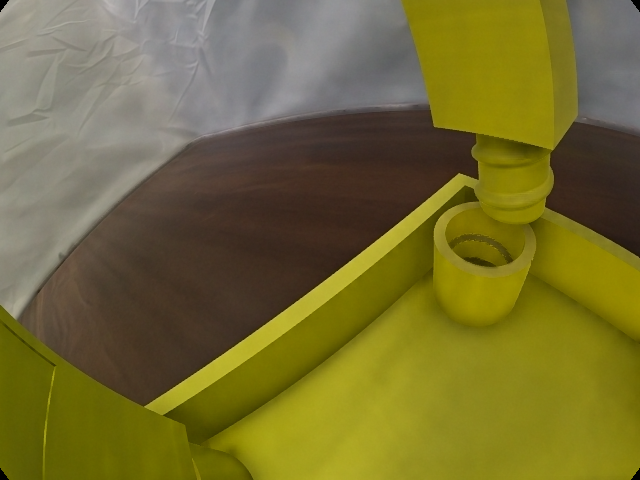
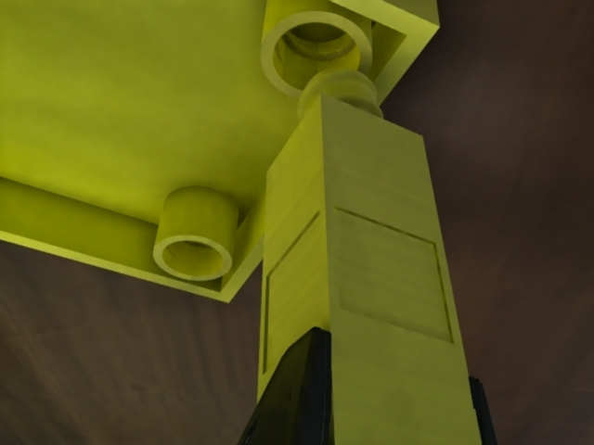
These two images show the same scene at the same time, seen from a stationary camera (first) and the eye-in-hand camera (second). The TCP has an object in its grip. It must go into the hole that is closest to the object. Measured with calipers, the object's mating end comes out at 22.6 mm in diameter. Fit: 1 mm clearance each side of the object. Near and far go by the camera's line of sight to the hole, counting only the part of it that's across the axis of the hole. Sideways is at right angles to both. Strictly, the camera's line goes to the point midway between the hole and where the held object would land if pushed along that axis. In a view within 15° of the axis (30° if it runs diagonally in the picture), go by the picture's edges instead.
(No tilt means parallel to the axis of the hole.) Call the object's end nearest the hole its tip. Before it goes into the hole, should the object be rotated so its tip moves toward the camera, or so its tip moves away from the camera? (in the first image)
It should be rotated so its tip moves away from the camera.
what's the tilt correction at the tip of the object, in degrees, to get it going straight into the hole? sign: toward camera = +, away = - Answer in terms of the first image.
-2°
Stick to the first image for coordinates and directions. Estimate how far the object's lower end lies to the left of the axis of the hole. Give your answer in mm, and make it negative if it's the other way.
-6.4
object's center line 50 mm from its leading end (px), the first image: (497, 18)
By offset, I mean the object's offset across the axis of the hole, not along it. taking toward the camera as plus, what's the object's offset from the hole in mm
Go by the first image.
-7.7 mm
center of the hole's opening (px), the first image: (485, 234)
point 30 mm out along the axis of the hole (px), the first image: (493, 136)
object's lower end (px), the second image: (339, 95)
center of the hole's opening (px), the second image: (316, 59)
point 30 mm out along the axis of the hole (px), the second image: (312, 133)
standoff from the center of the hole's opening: 7.0 mm
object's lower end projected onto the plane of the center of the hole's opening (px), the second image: (339, 79)
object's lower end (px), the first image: (511, 203)
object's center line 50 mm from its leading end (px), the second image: (348, 224)
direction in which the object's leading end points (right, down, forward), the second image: [0.00, -0.74, 0.68]
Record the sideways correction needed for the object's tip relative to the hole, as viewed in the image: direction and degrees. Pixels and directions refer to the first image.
Left, 4°
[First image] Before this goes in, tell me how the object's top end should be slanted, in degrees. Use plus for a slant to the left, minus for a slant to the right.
-4°
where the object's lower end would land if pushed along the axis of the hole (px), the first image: (508, 222)
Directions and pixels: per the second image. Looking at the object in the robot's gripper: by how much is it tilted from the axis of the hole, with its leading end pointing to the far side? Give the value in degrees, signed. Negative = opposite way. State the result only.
+4
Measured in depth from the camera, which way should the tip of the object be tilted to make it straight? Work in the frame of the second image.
Toward the camera
